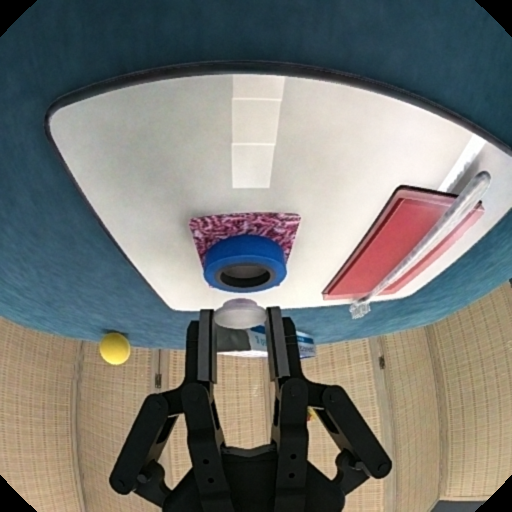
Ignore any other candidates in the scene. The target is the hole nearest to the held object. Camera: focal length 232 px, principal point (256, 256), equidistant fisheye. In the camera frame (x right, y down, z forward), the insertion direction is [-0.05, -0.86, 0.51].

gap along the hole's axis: 19 mm
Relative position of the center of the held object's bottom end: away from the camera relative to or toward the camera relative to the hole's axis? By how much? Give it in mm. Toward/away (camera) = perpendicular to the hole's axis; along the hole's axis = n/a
toward, 3 mm
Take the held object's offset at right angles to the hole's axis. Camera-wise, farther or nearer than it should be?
Nearer
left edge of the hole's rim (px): (220, 278)
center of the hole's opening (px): (245, 277)
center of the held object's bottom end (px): (240, 305)
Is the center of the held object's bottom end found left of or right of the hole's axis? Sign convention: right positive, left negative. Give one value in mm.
-4
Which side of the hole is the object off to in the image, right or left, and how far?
Left, 4 mm
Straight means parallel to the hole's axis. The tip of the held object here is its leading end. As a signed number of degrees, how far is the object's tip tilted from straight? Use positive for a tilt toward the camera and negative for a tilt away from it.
-6°
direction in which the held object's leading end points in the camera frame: [-0.07, -0.80, 0.60]
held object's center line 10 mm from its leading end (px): (240, 322)
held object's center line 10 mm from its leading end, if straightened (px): (240, 323)
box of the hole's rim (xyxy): [219, 265, 270, 287]
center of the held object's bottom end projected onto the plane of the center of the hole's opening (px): (239, 275)
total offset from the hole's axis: 5 mm
